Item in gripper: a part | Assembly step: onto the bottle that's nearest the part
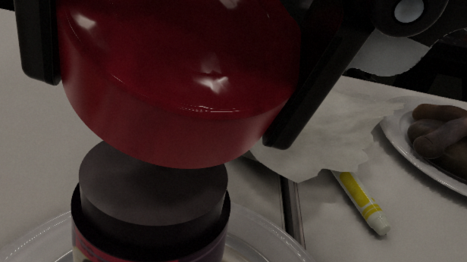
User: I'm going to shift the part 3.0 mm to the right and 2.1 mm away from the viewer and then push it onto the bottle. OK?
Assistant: No. That move goes the wrong way. Tilt the part's rear end 7 deg to the left and 21 deg away from the viewer, pivoting on its lower end. Move the part 3.0 mm to the left and 2.1 mm away from the viewer. Then slide it straight on.

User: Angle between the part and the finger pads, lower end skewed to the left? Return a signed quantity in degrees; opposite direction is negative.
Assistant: +1
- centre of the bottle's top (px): (157, 170)
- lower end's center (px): (177, 78)
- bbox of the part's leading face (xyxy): [60, 3, 270, 169]
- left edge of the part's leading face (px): (62, 53)
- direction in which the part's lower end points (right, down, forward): [-0.39, 0.46, 0.80]
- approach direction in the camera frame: [-0.23, 0.76, 0.61]
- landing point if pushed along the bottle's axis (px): (167, 176)
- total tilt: 22 deg
